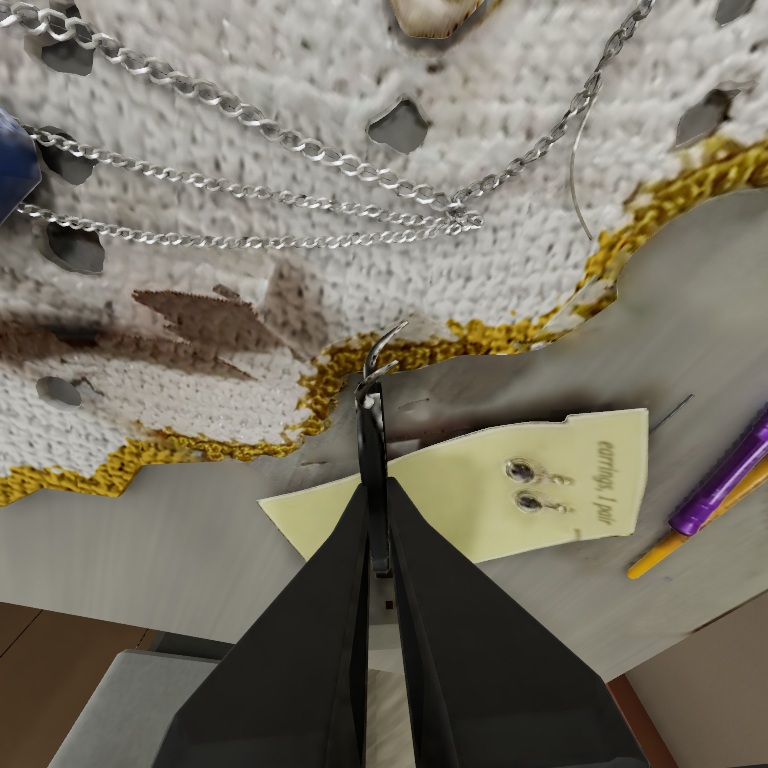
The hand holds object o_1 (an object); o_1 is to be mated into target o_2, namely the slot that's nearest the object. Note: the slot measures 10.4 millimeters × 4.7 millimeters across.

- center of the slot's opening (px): (386, 573)
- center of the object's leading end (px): (381, 572)
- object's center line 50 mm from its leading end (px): (377, 510)
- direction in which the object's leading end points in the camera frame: [0.02, 0.83, 0.55]
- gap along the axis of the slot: 1.8 mm
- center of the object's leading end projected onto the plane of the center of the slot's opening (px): (381, 574)
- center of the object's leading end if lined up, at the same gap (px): (387, 571)

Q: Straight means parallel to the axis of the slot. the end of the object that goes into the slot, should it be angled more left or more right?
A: left

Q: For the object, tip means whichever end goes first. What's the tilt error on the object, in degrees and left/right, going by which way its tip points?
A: 3° right

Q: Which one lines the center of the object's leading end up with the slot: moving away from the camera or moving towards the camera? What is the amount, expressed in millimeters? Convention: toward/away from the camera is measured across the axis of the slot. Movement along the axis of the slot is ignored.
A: away, 1.0 mm

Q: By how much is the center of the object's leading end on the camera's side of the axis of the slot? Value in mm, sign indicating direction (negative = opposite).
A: 1.0

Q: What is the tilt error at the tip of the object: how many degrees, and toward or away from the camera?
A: 7° away from the camera

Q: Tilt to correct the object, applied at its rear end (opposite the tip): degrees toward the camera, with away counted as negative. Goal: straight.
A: -7°

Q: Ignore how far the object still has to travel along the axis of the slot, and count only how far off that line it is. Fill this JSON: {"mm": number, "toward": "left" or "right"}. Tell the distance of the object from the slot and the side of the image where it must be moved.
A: {"mm": 2.7, "toward": "right"}

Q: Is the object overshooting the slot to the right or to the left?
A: left

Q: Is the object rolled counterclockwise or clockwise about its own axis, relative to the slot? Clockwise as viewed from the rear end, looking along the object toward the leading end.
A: clockwise

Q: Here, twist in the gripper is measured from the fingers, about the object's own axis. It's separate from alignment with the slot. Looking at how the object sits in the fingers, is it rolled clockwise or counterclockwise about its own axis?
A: clockwise
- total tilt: 8 degrees
